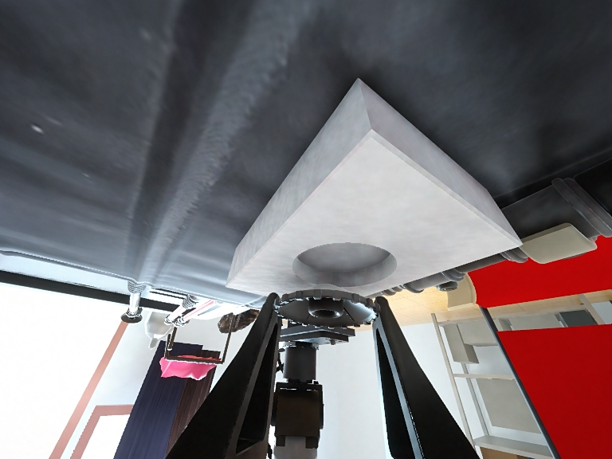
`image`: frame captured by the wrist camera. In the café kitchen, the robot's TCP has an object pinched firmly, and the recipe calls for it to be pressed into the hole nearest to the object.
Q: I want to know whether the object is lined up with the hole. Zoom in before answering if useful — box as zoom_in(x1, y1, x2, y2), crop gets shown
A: zoom_in(240, 150, 440, 350)
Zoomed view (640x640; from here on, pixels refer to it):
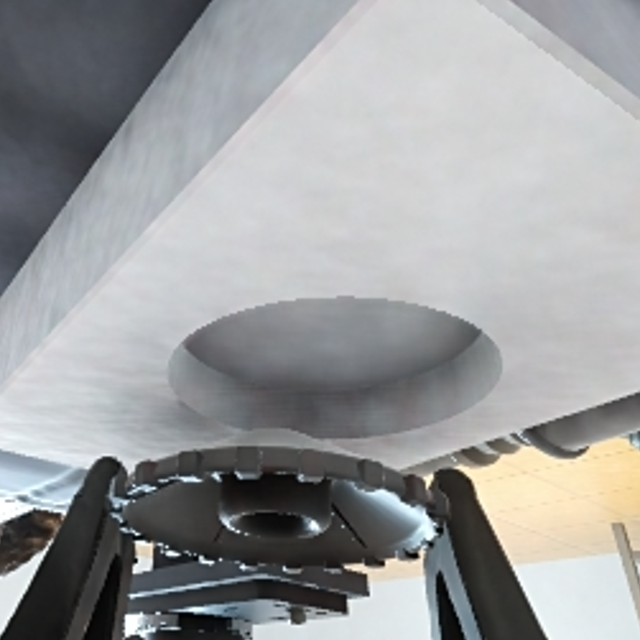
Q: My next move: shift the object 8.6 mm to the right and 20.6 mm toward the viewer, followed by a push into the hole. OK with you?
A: Not yet. Swing the object's tail end 2° away from the viewer, pivoting on its leading end. Then make that move, and push it straight in.
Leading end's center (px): (275, 440)
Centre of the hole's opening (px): (328, 382)
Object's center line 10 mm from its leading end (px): (274, 500)
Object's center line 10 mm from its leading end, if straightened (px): (276, 500)
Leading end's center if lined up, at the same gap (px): (329, 390)
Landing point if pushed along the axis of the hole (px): (275, 433)
